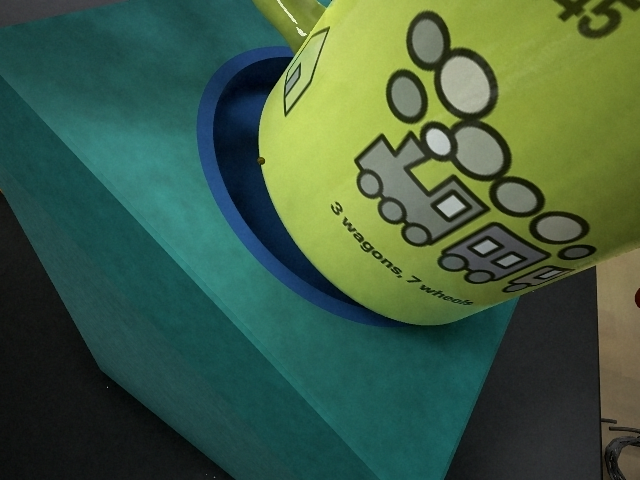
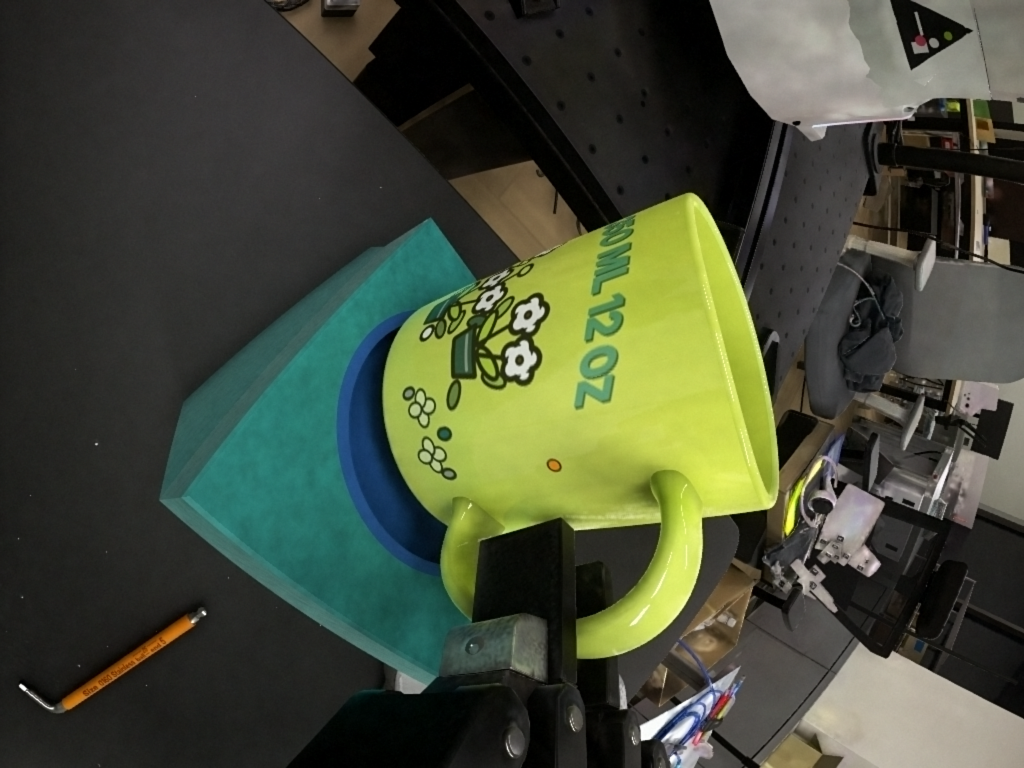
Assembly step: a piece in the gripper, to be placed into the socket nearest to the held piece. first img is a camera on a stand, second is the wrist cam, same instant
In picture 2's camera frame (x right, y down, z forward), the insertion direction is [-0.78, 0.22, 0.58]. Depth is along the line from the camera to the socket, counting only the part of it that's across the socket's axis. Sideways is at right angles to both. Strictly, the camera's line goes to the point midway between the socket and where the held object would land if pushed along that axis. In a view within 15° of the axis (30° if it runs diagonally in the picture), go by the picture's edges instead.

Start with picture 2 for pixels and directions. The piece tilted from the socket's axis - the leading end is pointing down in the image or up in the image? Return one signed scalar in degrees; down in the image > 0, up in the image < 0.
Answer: 0
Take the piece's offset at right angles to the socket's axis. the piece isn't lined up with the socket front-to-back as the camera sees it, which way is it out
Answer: back, away from the camera
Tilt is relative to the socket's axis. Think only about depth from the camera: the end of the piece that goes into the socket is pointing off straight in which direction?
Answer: Toward the camera
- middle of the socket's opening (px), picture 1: (354, 171)
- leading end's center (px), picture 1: (388, 186)
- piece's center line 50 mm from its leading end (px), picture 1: (534, 67)
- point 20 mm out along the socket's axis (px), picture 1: (397, 129)
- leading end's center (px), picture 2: (472, 415)
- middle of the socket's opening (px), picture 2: (453, 439)
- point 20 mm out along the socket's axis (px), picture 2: (497, 430)
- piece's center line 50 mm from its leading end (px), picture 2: (598, 384)
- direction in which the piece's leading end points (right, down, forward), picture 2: [-0.80, 0.23, 0.55]
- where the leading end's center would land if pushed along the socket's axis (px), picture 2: (462, 418)
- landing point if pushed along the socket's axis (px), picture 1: (378, 195)
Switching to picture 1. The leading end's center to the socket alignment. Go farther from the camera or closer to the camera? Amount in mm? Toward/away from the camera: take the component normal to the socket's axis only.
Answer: closer, 0.8 mm
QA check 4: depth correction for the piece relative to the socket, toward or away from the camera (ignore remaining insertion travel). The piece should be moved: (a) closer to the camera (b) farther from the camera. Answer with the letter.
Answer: a
